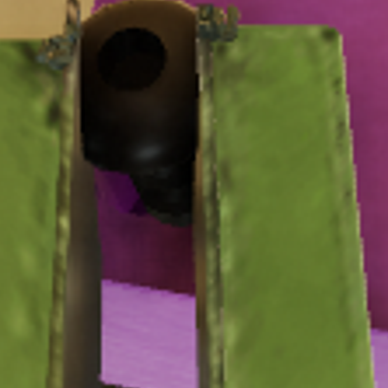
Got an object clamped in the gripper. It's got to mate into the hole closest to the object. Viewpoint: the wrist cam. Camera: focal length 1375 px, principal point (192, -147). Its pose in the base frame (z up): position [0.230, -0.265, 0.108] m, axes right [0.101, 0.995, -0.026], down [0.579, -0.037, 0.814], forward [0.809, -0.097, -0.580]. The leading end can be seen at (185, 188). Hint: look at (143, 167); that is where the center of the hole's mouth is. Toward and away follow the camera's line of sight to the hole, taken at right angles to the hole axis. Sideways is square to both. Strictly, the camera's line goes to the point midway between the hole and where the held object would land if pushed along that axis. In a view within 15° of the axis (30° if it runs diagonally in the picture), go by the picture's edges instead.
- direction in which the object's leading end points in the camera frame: [0.15, 0.56, 0.81]
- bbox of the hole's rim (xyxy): [95, 121, 191, 215]
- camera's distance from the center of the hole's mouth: 10.2 cm
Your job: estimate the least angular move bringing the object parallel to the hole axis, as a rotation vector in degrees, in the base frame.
[0, -1, 0]
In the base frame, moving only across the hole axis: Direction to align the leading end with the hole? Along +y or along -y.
-y
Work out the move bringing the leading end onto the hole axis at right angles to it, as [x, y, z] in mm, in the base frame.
[0.2, -4.2, -4.1]
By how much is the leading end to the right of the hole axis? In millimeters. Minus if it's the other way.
2.1
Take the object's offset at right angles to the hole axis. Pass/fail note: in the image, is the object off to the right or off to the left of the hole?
Off to the right
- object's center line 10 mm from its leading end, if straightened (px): (159, 126)
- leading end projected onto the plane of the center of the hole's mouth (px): (199, 221)
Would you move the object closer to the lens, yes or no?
No
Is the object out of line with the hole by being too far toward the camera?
Yes
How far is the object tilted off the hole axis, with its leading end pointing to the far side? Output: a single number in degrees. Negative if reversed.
1
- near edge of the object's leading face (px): (203, 228)
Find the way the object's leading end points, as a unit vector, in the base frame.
[1.00, 0.05, -0.01]
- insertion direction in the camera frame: [0.15, 0.58, 0.80]
